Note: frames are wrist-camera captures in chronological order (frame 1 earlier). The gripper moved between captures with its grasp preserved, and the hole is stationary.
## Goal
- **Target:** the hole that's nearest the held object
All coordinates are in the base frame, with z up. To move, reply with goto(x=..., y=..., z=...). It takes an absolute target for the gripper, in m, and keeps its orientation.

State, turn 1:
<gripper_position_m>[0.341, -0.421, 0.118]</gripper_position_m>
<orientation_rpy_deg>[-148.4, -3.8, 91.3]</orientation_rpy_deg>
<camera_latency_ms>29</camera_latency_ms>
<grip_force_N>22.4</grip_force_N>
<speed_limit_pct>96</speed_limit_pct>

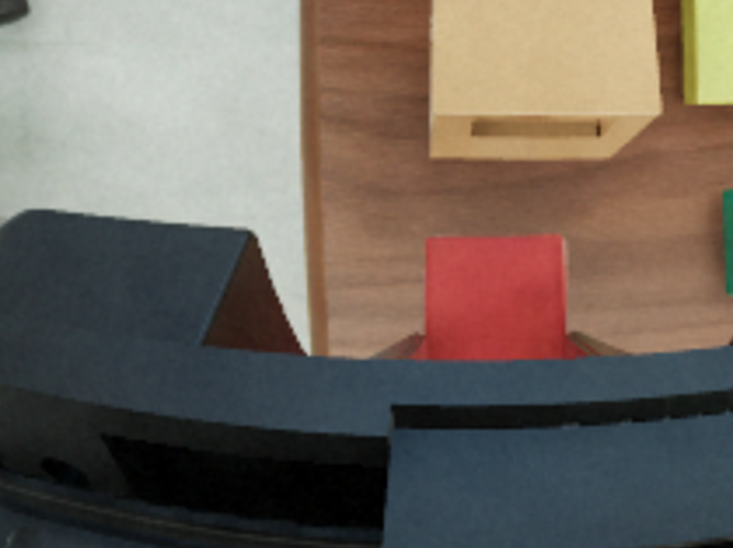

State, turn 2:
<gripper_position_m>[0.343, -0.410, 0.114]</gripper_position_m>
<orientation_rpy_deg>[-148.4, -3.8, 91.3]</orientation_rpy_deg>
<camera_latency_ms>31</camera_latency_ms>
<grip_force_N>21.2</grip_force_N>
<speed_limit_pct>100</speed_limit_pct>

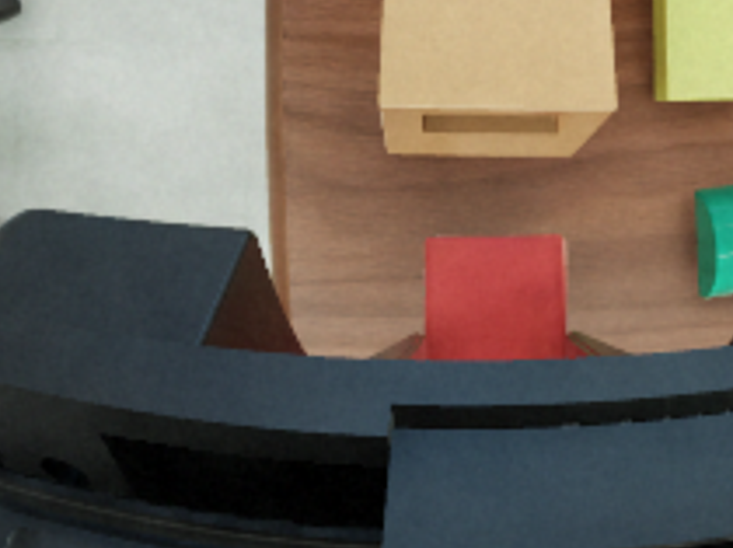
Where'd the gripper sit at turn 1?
[0.341, -0.421, 0.118]
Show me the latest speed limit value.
100%
